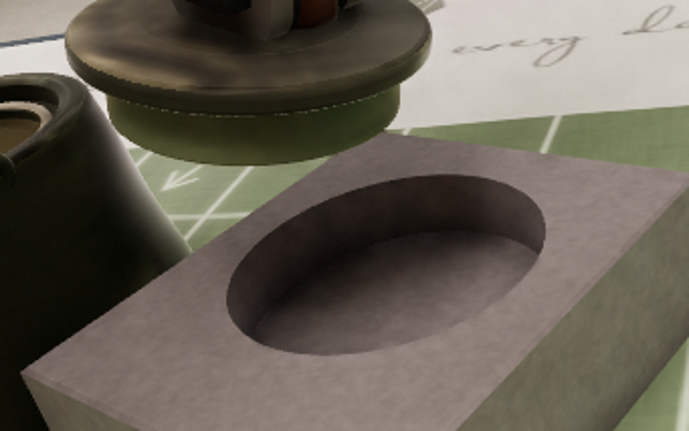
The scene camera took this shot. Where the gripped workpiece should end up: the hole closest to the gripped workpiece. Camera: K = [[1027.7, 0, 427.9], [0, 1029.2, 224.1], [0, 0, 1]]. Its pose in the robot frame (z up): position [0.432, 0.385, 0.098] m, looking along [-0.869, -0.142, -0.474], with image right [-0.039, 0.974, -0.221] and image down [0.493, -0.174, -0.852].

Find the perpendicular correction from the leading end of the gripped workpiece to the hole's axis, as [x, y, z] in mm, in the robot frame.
[-0.2, 14.0, 0.0]

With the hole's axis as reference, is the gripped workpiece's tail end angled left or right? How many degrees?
14° right

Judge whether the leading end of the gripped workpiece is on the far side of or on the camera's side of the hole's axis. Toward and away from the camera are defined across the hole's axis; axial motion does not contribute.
Far side

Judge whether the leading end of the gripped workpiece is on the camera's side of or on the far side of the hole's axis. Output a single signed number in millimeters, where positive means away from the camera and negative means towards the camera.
+3.4

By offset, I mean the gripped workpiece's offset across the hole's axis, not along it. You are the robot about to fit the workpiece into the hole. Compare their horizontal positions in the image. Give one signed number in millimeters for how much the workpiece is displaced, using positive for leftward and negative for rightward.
+13.6 mm

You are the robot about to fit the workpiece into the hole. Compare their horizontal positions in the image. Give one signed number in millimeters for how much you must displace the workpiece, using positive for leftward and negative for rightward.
-13.6 mm

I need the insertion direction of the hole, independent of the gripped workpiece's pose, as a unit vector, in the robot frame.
[0.00, 0.00, -1.00]

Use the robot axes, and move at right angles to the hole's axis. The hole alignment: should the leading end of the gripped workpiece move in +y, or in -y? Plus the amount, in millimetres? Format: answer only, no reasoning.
14.0 mm +y

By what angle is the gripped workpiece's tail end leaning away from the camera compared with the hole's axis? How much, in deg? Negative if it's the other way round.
-5

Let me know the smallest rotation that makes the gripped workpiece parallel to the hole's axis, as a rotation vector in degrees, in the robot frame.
[15, -1, 0]
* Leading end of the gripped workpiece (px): (256, 101)
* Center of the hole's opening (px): (384, 253)
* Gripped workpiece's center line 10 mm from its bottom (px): (253, 46)
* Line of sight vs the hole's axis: 61°
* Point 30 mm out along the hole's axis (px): (341, 106)
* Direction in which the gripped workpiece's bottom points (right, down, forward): [-0.03, 0.86, 0.51]
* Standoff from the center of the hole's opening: 33.9 mm
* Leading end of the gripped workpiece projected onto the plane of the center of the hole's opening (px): (311, 267)
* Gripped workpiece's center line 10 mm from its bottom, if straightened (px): (238, 47)
